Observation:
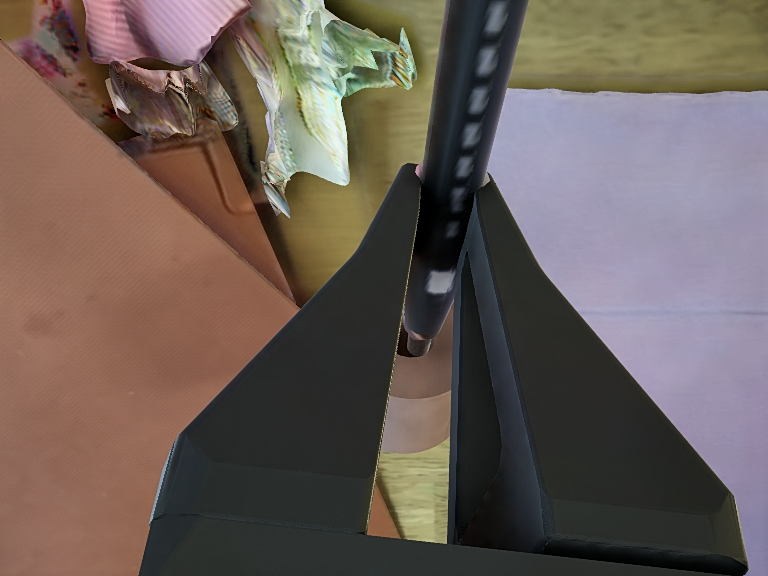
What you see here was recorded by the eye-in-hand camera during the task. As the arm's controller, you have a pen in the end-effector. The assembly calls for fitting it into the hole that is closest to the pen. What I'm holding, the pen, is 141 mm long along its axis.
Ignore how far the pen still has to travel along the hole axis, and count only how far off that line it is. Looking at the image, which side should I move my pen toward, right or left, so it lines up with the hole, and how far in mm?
Left, 2.6 mm

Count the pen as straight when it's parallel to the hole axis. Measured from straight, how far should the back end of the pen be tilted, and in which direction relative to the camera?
8.3°, away from the camera

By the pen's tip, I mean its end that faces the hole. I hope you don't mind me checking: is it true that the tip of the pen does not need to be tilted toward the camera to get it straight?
No

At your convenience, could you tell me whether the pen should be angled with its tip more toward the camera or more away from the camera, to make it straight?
Toward

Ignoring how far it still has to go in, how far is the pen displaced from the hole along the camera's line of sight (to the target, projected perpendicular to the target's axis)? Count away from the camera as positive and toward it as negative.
-6.1 mm
